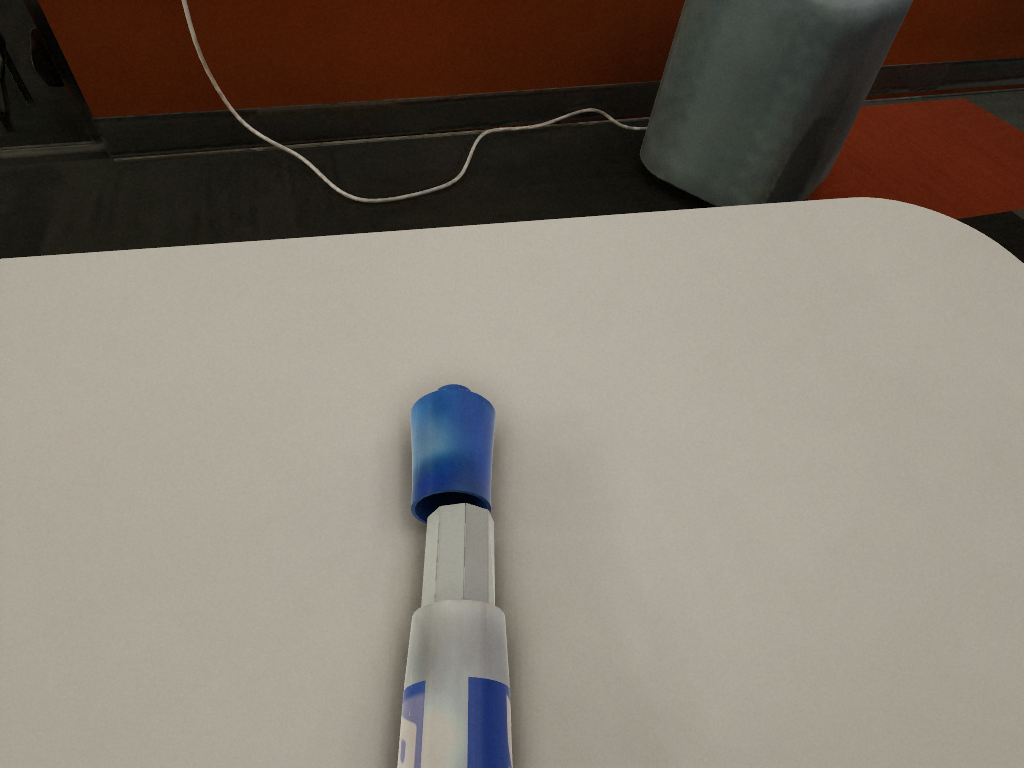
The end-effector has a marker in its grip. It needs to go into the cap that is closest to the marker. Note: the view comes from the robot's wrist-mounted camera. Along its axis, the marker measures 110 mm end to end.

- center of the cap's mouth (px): (451, 510)
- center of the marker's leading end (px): (460, 519)
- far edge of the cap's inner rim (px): (451, 526)
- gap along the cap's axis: 2 mm
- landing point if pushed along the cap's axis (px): (461, 509)
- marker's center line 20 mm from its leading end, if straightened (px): (459, 625)
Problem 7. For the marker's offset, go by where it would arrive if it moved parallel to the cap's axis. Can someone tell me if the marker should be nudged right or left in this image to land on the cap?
It should be nudged left.
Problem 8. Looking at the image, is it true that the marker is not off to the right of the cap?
No
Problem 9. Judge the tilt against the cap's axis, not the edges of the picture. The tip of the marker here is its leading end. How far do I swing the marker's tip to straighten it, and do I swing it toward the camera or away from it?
2°, toward the camera
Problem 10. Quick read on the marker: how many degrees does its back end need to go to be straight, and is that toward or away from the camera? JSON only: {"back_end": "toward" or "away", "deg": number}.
{"back_end": "away", "deg": 2}
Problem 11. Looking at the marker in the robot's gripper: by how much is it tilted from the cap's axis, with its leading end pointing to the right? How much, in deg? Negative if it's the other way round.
1
